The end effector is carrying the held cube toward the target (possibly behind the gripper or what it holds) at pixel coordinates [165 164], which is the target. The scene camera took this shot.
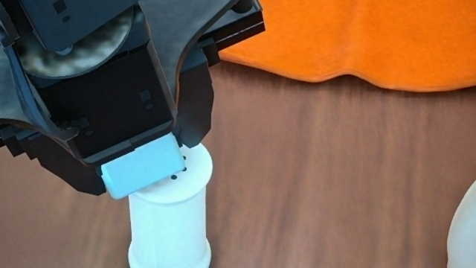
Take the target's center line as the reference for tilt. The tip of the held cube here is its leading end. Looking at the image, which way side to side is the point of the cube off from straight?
Right

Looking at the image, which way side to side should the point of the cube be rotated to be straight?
Left

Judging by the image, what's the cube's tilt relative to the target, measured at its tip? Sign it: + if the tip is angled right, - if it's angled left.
13°

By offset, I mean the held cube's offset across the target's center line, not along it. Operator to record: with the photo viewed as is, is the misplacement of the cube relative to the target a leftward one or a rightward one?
Leftward

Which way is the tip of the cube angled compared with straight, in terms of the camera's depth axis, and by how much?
Away from the camera, 2°

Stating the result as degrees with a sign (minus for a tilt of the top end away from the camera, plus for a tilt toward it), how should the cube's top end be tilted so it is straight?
-2°
